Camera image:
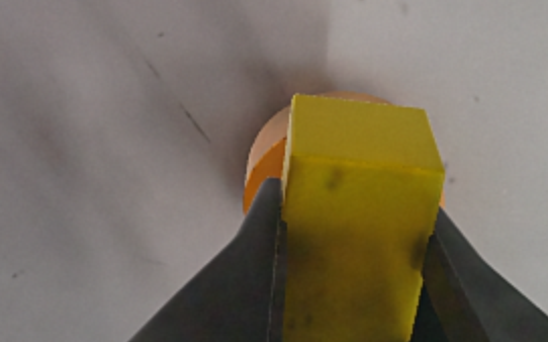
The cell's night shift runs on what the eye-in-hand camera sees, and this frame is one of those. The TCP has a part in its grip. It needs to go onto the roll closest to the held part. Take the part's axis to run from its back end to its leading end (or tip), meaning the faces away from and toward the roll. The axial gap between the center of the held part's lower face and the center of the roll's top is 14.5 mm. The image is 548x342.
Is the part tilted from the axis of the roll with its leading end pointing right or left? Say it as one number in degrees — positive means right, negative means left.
-1
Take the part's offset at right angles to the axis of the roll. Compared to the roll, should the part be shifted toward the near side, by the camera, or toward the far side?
Toward the far side, 9.8 mm.
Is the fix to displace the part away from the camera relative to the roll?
Yes
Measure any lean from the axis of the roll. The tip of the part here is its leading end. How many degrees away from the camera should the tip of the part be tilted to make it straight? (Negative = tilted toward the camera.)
-5°
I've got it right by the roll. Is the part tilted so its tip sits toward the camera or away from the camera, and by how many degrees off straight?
Tip away from the camera, 5°
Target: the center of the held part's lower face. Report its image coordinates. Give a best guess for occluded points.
(341, 211)
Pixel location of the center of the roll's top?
(343, 208)
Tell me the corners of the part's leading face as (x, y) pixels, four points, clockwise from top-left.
(292, 91), (426, 107), (384, 318), (265, 305)
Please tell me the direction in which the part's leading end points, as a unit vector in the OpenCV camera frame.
[0.03, -0.38, 0.92]
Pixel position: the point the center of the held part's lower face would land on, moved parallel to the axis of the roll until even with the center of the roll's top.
(340, 176)
